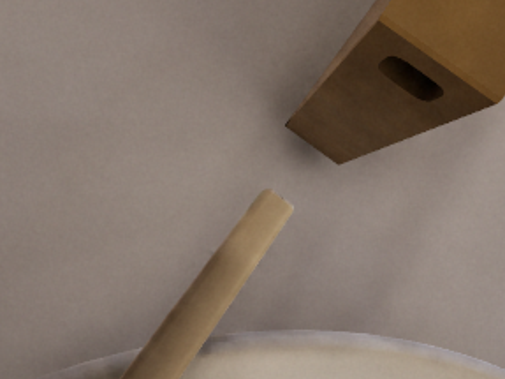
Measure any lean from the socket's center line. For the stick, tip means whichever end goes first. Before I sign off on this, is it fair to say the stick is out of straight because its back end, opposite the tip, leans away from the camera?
No

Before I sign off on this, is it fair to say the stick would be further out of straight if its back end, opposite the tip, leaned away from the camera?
No

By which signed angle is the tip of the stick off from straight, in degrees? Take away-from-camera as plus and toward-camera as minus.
+8.2°

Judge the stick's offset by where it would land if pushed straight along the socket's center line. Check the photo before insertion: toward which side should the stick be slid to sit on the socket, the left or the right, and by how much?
The right, 3.7 mm

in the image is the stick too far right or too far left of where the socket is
too far left

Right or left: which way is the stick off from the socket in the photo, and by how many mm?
Left, 3.7 mm

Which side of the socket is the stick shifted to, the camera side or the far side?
The far side, 2.3 mm.
